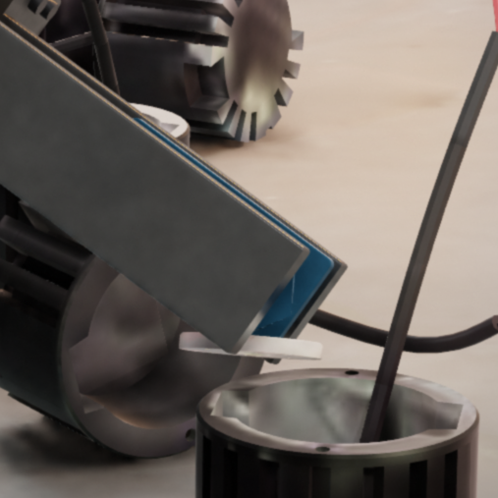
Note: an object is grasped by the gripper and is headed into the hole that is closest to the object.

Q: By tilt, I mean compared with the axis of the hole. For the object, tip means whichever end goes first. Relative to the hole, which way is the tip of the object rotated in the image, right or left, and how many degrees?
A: Left, 3 degrees
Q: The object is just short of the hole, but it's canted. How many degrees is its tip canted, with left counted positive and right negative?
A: +3°
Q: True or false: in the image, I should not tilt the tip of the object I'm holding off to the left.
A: True
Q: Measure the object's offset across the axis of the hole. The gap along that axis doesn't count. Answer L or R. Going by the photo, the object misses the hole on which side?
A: L
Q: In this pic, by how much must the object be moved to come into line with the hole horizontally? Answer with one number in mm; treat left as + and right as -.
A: -15.8 mm
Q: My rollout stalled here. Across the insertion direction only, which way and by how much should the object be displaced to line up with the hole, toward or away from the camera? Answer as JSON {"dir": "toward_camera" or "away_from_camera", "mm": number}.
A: {"dir": "toward_camera", "mm": 2.4}
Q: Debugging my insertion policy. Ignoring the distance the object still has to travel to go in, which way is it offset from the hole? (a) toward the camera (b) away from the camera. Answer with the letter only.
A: b
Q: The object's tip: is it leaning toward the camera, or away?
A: toward
